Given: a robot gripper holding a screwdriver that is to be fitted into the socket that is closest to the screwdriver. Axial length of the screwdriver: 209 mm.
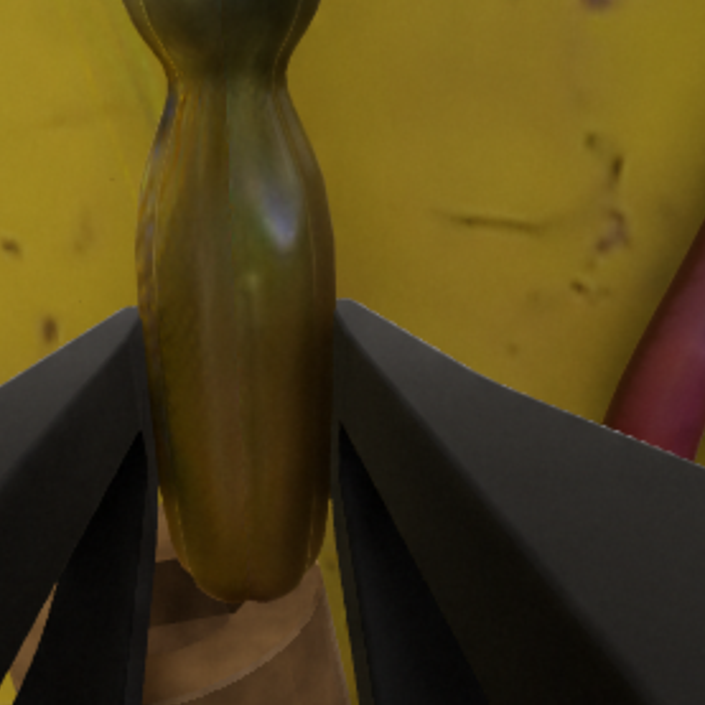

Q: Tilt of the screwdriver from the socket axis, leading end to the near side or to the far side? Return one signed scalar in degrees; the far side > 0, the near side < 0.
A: 11

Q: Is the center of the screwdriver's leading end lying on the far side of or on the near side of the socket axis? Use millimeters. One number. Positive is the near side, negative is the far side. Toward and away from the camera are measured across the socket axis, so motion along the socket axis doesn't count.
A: 4.3

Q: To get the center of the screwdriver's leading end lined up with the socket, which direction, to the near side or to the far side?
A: far side

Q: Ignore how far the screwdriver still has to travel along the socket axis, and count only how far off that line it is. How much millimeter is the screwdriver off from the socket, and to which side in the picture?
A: 11.3 mm to the right

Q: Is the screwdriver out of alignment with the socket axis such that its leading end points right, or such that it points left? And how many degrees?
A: left, 7°

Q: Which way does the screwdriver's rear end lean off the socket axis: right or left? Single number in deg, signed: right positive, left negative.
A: 7

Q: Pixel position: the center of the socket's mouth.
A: [163, 599]

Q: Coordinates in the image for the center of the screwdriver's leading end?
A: [251, 574]

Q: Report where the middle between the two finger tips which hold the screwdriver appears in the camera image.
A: [240, 352]

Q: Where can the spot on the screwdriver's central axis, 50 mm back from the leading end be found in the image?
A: [222, 158]

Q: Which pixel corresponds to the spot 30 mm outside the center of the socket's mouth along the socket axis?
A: [99, 378]

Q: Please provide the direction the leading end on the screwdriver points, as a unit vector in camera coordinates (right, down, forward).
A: [0.07, 0.90, 0.44]

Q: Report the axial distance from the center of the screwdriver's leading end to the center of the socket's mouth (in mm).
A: 2.3 mm

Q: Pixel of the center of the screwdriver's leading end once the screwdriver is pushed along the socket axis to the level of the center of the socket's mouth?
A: [255, 590]

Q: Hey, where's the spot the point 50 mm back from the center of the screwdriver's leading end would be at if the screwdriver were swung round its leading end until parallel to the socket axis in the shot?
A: [146, 162]
